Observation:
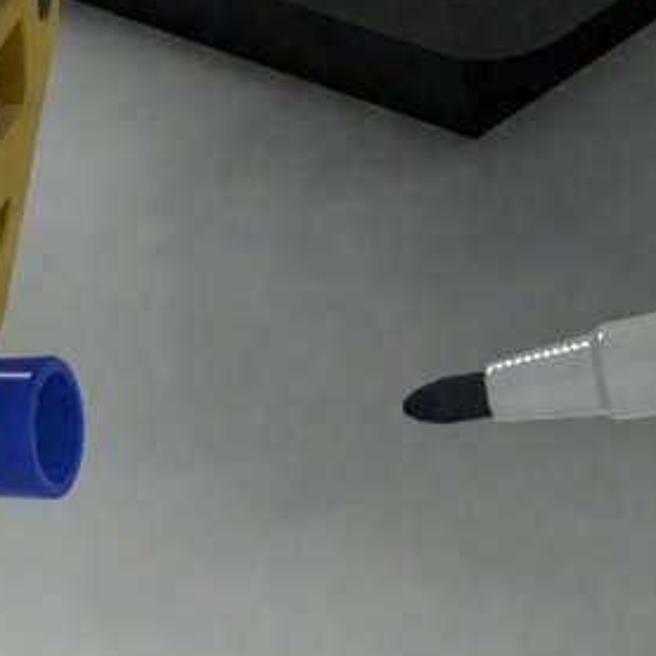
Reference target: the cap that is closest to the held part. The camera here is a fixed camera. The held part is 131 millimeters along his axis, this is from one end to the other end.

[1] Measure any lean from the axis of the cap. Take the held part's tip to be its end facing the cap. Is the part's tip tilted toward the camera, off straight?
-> Yes.
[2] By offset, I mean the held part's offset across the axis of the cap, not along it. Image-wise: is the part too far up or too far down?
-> Too far up
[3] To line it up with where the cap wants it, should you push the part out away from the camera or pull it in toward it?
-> Pull in
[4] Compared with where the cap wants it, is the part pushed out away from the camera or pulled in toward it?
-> Pushed out
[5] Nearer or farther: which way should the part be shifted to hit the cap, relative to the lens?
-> Nearer
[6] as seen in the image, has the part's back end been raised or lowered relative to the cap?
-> it's been raised.
